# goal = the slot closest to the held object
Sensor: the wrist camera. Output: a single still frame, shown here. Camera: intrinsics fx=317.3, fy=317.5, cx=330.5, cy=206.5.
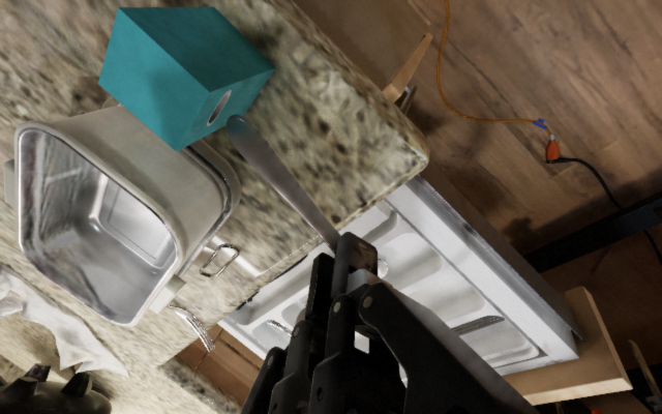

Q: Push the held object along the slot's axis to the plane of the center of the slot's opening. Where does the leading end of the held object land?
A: [222, 111]
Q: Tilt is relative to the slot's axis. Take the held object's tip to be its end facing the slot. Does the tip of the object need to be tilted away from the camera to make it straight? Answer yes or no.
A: no
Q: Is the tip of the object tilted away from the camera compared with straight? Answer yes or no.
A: yes
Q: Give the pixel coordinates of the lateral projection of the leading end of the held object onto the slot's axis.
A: [226, 115]
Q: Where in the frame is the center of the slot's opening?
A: [218, 108]
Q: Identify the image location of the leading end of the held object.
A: [228, 118]
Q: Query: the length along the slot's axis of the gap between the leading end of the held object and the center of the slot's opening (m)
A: 0.0048 m
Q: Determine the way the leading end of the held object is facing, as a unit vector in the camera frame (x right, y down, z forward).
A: [-0.65, -0.76, 0.01]
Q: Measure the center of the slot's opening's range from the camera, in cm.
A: 17.9 cm
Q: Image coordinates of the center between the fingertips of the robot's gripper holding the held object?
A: [344, 254]
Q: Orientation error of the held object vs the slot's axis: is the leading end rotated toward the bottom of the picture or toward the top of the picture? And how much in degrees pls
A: Up, 7°
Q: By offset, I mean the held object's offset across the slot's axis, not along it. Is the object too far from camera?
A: Yes
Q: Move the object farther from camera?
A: No
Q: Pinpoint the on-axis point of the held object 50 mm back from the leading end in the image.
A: [289, 188]
